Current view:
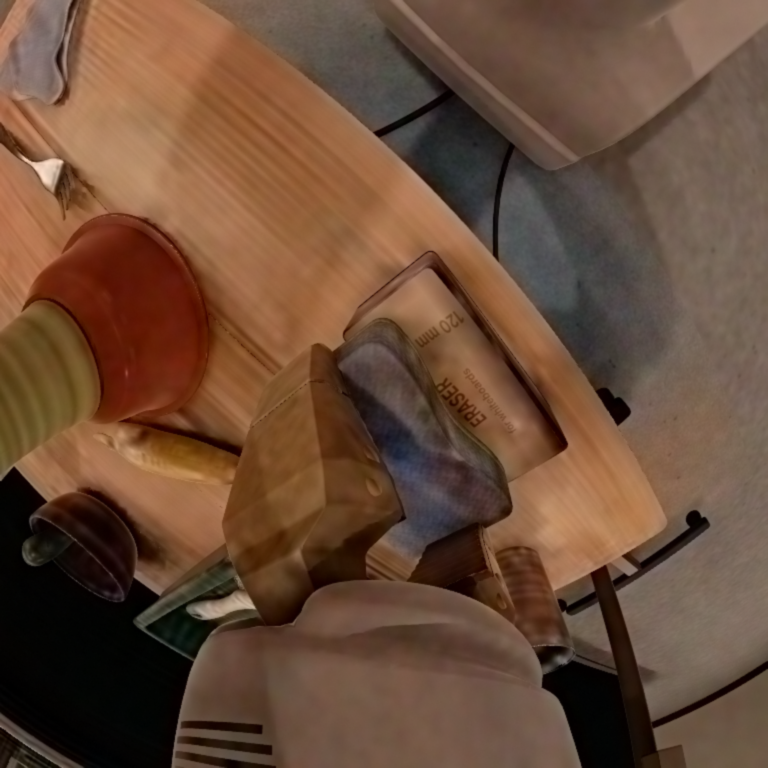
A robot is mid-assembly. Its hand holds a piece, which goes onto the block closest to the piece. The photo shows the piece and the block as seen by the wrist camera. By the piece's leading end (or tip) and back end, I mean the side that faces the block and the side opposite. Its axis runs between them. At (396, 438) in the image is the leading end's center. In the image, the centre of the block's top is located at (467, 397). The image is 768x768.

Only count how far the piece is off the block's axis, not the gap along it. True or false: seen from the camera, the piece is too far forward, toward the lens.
False
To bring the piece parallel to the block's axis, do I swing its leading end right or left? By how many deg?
right, 0.4 degrees
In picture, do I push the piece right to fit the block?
Yes
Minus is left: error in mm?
-36.1 mm
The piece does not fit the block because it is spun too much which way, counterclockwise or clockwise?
clockwise
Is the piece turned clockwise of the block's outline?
Yes.
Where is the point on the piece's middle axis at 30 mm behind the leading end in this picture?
(392, 475)
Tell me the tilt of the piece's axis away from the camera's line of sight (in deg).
35.1 degrees
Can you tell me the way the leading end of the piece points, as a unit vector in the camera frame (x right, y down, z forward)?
[0.09, -0.45, 0.89]
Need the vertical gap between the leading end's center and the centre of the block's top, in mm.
1.7 mm
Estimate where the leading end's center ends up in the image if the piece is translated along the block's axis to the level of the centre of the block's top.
(396, 436)
